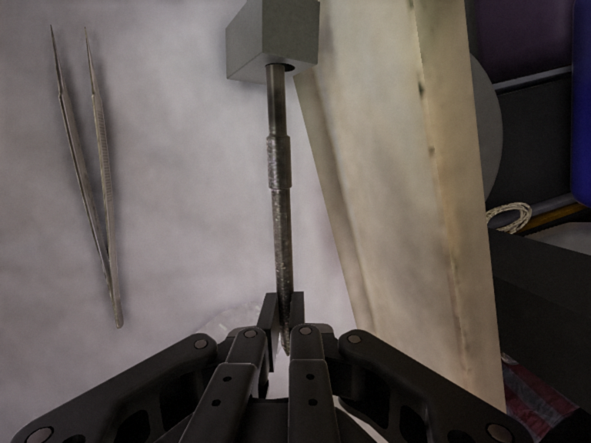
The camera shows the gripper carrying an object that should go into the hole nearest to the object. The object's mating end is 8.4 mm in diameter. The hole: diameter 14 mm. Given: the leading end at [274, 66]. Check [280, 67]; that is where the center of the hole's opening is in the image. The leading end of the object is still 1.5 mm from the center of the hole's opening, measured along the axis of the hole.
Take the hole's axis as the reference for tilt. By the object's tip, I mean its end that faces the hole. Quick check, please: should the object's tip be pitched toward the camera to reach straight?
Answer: No
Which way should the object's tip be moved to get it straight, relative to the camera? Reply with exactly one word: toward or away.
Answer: away
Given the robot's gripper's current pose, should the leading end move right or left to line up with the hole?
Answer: right
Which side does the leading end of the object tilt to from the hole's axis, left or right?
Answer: left
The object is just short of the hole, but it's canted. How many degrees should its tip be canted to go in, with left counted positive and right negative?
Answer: -3.4°
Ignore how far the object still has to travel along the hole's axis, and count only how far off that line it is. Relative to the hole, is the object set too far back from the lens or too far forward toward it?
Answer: Too far forward toward the lens, 6.4 mm.
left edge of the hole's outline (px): [264, 66]
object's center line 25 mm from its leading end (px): [277, 125]
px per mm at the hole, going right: 2.2
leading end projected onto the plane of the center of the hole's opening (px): [274, 63]
